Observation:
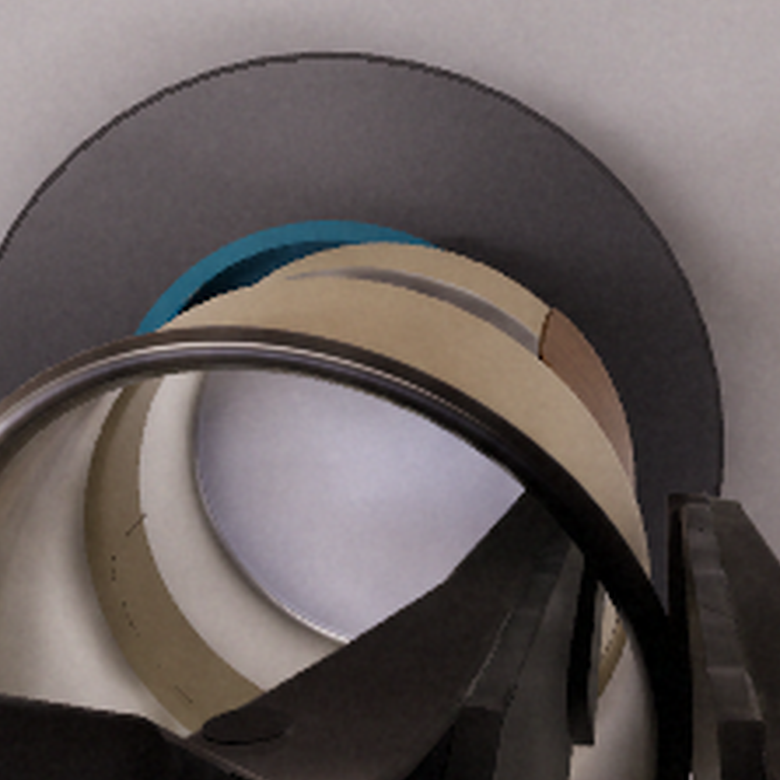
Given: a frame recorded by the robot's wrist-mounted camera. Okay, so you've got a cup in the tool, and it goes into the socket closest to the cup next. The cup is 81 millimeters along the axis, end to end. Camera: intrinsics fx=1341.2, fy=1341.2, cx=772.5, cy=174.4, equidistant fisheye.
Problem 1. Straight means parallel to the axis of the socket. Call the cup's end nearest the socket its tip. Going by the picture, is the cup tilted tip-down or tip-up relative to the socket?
tip-up
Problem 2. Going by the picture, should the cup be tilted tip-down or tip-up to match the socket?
tip-down
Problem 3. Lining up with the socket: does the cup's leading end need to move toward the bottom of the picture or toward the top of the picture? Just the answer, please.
Down
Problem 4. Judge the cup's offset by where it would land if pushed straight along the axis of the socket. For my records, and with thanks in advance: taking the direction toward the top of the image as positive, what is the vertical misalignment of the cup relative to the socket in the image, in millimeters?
+2.2 mm
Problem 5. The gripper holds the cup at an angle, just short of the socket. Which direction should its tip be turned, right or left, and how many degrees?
Left, 10 degrees
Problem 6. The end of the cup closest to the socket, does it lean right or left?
It leans right.
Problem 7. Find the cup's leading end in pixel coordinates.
(400, 460)
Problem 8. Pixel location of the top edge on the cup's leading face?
(389, 247)
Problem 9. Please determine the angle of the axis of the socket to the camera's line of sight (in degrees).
13°
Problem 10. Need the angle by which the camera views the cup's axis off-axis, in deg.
22°
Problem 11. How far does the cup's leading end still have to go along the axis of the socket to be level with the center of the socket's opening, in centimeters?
Unclear from nearly end-on: about 0.60 to 2.90 cm. A look from the side would settle it.
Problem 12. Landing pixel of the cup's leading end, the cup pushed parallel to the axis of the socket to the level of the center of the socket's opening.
(399, 441)
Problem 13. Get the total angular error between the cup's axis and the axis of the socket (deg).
12°
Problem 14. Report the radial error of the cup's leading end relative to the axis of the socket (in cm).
1.06 cm
